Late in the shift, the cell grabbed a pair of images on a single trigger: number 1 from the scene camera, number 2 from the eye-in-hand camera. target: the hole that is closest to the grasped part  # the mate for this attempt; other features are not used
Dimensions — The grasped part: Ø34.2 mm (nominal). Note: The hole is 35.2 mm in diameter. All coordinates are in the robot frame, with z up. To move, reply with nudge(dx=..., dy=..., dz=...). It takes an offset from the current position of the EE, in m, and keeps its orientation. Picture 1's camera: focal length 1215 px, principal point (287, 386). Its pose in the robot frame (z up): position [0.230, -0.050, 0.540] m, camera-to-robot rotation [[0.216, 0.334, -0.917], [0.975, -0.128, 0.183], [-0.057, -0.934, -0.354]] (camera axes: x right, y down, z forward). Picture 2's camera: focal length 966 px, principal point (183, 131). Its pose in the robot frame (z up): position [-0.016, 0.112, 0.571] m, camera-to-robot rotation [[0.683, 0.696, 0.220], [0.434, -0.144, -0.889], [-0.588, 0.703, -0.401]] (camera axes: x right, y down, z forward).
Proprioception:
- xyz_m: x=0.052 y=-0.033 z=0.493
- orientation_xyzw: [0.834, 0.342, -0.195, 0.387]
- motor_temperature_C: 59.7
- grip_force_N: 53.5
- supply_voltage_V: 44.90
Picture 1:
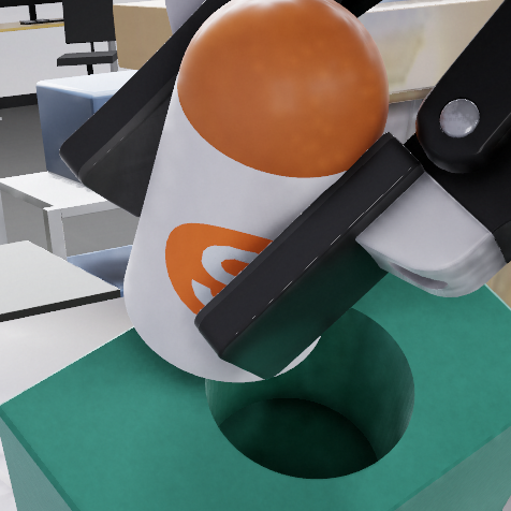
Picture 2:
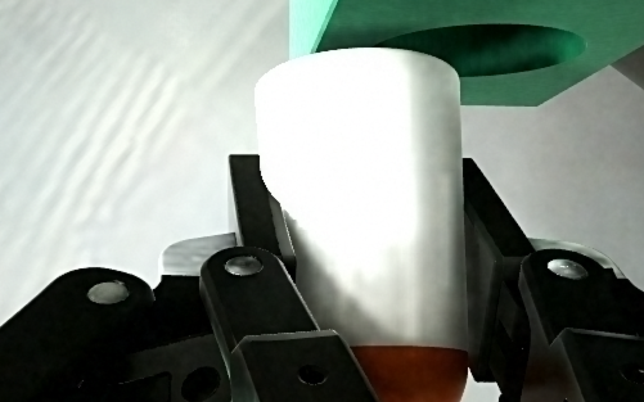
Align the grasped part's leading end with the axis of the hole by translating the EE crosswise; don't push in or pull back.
nudge(dx=0.012, dy=0.012, dz=-0.010)
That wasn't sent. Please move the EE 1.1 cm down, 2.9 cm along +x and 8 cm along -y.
nudge(dx=0.029, dy=-0.080, dz=-0.011)
